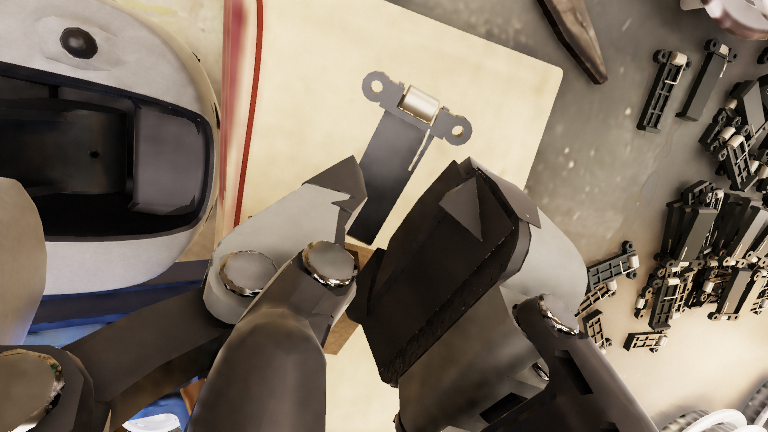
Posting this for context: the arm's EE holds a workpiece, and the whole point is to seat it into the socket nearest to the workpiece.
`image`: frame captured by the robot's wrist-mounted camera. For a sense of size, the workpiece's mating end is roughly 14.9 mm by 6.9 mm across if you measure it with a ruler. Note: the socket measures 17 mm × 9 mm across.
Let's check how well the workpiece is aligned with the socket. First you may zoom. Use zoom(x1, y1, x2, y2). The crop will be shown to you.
zoom(270, 30, 530, 290)
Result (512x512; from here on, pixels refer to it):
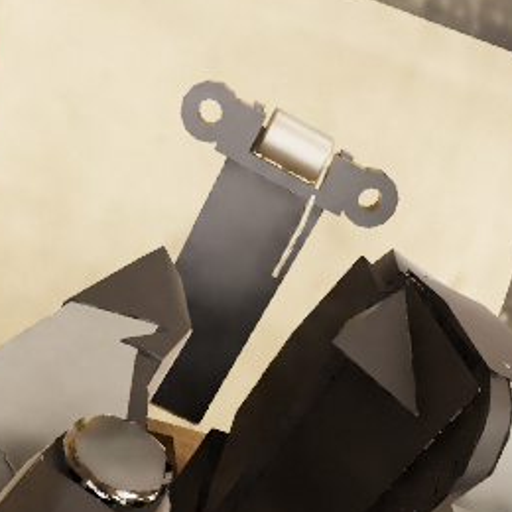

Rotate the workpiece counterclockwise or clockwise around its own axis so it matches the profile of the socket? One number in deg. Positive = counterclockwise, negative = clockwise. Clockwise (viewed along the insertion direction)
16

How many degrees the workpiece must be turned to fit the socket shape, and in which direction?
16° counterclockwise

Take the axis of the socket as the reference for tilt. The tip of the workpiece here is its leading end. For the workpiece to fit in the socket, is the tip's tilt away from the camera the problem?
No

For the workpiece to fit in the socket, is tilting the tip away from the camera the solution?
Yes

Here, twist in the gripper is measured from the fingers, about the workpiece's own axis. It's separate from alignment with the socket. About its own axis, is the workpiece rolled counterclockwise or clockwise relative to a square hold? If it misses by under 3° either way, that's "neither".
clockwise

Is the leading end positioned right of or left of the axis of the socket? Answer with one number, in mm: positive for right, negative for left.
0.3

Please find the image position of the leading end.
[156, 401]

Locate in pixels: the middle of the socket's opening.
[130, 442]

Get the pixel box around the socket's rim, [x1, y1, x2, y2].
[82, 412, 177, 473]

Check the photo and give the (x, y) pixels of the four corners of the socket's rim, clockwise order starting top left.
[83, 412], [173, 436], [177, 473], [82, 449]

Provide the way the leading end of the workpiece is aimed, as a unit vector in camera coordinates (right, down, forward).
[-0.45, 0.78, 0.43]

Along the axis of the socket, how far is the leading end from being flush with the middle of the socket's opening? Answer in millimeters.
10.2 mm

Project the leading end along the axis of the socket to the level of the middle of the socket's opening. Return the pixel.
[132, 443]

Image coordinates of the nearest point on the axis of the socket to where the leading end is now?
[154, 400]
